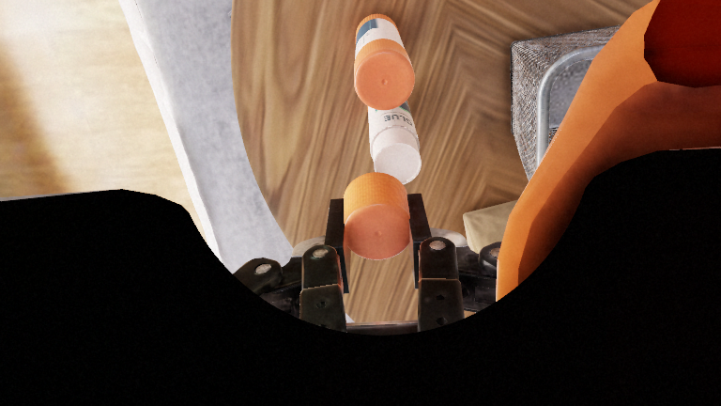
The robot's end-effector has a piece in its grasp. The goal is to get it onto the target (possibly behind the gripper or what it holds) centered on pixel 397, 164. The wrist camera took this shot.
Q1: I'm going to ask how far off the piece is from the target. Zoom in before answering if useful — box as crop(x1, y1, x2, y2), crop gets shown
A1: crop(300, 110, 470, 280)
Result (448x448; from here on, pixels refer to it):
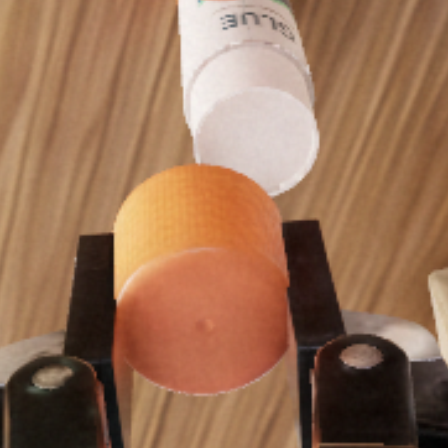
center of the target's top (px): (255, 144)
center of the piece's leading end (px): (198, 238)
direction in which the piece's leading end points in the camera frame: [-0.01, -0.52, 0.85]
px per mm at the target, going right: 5.2
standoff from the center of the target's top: 38.0 mm
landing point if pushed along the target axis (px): (191, 136)
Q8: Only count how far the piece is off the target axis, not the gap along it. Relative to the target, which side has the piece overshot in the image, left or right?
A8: Left
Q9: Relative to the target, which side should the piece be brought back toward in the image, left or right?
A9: Right
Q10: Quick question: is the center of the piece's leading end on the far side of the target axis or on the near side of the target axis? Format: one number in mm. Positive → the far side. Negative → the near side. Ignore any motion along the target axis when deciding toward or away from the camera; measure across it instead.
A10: -3.3
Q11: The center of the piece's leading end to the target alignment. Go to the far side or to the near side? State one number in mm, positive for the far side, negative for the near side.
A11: 3.3
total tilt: 1°
